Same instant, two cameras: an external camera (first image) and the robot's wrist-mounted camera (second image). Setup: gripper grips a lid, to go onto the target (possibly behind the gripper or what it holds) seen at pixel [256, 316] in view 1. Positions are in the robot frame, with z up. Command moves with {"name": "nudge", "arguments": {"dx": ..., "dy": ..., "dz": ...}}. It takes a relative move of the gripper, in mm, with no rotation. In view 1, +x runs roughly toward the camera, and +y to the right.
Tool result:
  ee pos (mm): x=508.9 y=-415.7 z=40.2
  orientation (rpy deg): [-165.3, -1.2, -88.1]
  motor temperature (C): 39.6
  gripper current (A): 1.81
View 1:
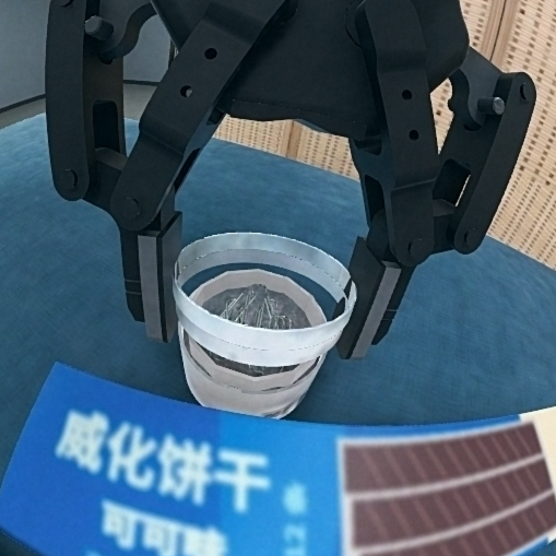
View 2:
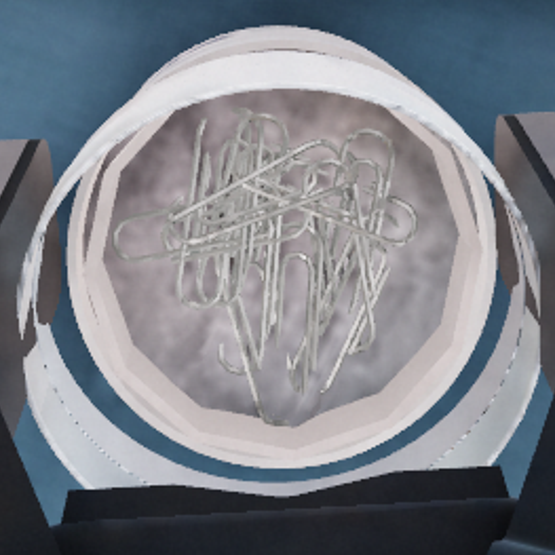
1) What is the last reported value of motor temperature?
39.6 C
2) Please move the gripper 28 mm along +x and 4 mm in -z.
{"name": "nudge", "arguments": {"dx": 28.0, "dy": 0.0, "dz": -4.0}}
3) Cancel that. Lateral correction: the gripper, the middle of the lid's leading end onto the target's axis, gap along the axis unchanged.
{"name": "nudge", "arguments": {"dx": 0.0, "dy": -0.8, "dz": 0.0}}
